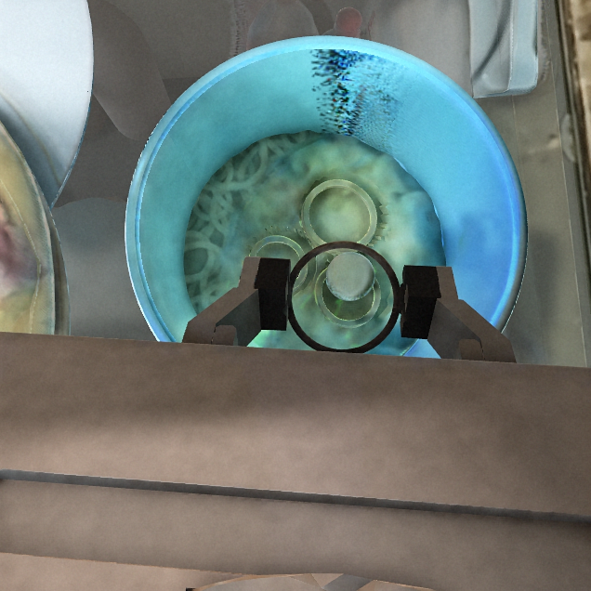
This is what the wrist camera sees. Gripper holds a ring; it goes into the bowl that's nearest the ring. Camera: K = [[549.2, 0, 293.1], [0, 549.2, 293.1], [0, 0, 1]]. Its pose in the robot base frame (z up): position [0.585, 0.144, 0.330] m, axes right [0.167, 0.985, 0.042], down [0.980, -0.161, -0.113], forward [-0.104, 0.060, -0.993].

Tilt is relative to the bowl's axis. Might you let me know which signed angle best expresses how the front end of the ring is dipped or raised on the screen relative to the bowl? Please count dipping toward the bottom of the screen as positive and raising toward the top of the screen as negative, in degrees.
-9°

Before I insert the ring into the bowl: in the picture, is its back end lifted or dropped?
Dropped

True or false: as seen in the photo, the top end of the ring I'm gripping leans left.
True

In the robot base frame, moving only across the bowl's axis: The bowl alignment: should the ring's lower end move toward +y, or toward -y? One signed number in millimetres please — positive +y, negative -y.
+6

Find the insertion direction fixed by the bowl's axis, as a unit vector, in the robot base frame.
[0.00, 0.00, -1.00]

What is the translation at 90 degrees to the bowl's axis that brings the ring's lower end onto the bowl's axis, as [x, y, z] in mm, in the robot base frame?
[-33.7, 5.7, 0.0]

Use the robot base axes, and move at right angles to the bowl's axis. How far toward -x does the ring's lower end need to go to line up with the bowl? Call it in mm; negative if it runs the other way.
+34

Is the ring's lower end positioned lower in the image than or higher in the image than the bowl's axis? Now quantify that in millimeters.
lower, 34 mm

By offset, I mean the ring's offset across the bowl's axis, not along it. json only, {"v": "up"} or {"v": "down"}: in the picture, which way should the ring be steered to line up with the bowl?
{"v": "up"}

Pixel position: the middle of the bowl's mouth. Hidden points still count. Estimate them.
(329, 225)

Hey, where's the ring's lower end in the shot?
(342, 298)

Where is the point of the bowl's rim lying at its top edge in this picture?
(328, 44)

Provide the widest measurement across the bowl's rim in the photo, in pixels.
382 px

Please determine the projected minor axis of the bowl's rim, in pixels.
371 px

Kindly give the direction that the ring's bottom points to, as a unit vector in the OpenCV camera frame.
[0.07, -0.04, 1.00]

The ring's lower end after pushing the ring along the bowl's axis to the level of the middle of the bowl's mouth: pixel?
(330, 308)

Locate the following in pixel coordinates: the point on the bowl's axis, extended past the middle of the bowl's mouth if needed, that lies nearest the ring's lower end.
(341, 200)

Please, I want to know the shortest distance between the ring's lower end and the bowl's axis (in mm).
34 mm

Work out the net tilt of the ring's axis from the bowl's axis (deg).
11°
